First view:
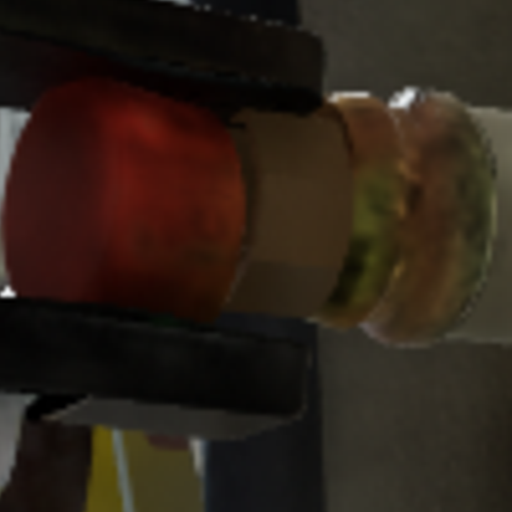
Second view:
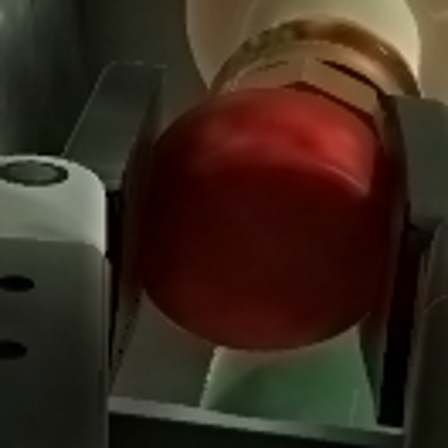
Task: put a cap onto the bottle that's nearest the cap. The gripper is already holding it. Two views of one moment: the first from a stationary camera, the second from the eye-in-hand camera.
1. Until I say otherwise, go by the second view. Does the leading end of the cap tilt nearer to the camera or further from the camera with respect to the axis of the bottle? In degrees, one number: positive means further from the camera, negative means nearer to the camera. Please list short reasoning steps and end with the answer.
Leading end at (266, 187)
10 mm back along its center line: (257, 243)
If it were straight, that would be at (256, 222)
The difference has a component of 21.9 px further from the camera
At about 9.52 px/mm, that's 21.9 / 9.52 = 2.3 mm
Its rear end leans asin(2.3 / 10) = 13° that way, so its leading end points nearer to the camera
=> -13
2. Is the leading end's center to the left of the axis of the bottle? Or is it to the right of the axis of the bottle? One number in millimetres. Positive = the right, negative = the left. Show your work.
Leading end at (266, 187), bottle at (294, 177)
Gap along the axis ≈ 4.9 mm
Pushed straight on, it lands at (270, 171)
Its miss has a component of 24.6 px to the left
Scale that way ≈ 9.45 px/mm
Offset = 24.6 / 9.45 = 2.6 mm
=> -2.6
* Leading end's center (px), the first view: (174, 228)
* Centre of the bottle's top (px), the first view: (222, 206)
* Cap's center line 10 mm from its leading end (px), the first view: (87, 210)
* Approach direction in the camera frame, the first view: [0.92, 0.14, 0.36]
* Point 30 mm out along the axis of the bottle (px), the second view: (269, 291)
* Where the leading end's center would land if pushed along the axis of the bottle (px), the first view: (221, 232)
